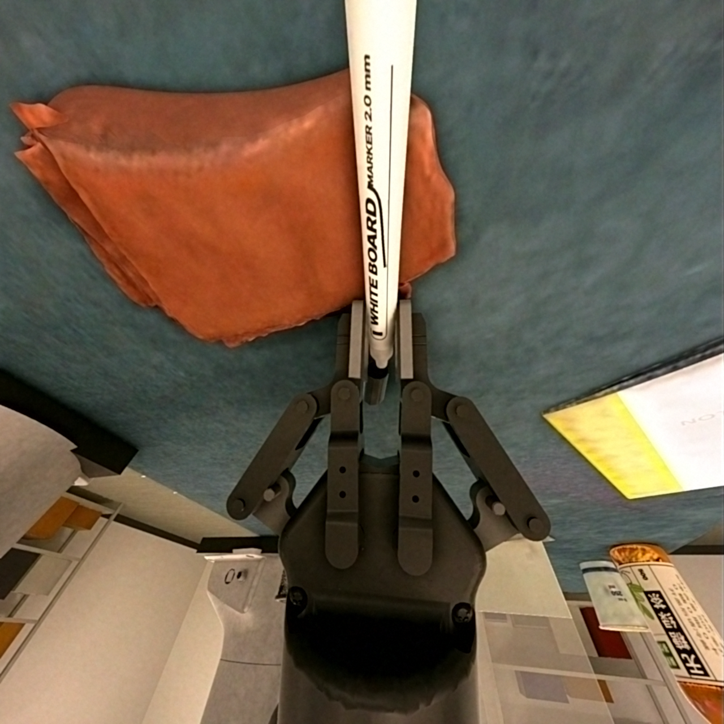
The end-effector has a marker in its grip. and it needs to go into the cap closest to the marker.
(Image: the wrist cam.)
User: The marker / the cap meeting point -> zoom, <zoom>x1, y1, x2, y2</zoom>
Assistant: <zoom>310, 330, 410, 430</zoom>
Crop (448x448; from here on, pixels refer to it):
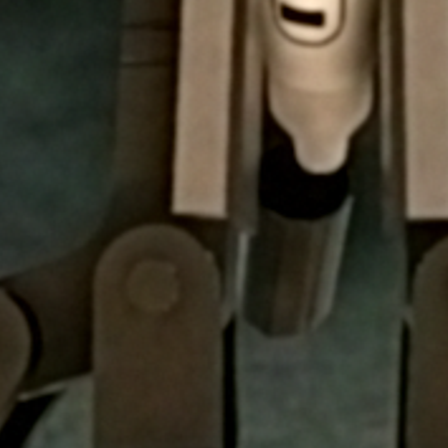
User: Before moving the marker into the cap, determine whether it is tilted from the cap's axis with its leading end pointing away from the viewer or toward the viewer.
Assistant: Away
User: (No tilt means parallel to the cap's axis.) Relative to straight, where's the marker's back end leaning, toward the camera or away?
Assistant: It's leaning toward the camera.
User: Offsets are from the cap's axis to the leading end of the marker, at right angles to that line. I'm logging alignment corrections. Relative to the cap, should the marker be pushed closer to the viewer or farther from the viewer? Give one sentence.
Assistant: It should be pushed farther from the viewer.
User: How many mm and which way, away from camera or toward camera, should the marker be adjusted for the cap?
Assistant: 2.4 mm away from the camera.
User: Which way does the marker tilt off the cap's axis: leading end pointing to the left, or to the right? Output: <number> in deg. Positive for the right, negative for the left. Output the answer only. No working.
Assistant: 6
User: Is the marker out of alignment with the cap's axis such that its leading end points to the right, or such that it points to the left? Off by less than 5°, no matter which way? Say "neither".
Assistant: Right
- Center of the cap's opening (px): (299, 180)
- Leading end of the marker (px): (320, 181)
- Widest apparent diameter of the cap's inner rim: 91 px
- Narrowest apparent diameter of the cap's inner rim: 71 px
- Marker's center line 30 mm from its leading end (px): (320, 25)
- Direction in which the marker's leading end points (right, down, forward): [0.06, 0.64, 0.77]
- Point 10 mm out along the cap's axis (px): (306, 134)
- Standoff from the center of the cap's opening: 3.5 mm
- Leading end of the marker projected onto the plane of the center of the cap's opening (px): (318, 196)
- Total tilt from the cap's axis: 6°
